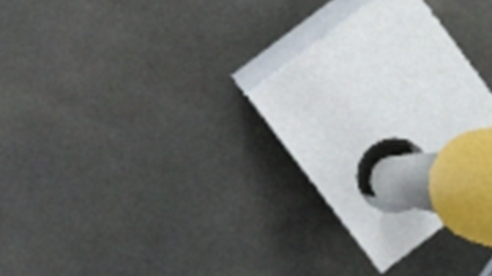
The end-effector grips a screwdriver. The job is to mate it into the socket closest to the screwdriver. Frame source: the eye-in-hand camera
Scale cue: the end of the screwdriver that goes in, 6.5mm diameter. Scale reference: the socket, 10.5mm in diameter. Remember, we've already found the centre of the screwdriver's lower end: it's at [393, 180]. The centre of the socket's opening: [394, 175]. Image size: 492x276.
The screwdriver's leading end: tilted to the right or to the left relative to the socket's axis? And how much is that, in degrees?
right, 3 deg
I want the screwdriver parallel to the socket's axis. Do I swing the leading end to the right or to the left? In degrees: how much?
left, 3 deg
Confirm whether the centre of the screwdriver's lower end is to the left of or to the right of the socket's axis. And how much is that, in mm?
0 mm
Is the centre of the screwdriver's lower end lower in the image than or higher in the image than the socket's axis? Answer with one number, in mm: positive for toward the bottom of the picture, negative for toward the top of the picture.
0
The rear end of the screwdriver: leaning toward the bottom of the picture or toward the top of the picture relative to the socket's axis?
up
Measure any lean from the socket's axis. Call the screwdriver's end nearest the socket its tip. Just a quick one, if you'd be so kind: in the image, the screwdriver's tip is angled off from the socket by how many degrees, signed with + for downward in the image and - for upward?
+7°
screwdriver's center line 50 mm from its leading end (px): [431, 182]
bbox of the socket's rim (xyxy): [356, 138, 431, 213]
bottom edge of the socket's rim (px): [394, 213]
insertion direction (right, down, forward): [-0.15, -0.04, 0.99]
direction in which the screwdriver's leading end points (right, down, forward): [-0.10, 0.08, 0.99]
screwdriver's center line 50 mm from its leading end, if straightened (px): [452, 233]
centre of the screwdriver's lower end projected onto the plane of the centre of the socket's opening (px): [392, 178]
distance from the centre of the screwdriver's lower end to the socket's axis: 1 mm
